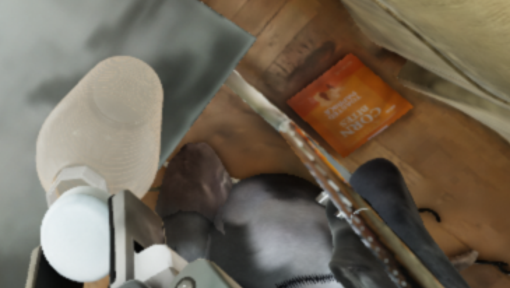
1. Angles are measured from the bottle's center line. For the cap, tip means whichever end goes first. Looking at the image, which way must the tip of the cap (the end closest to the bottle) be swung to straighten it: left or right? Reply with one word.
left
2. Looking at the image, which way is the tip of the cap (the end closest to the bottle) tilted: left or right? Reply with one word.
right
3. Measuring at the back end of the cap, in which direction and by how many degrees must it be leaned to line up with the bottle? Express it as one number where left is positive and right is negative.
-4°
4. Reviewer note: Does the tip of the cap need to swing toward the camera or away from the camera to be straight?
The tip needs to swing 11° toward the camera.
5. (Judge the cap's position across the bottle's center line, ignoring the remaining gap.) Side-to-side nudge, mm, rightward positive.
-8 mm
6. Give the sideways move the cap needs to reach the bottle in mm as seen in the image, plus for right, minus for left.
-8 mm
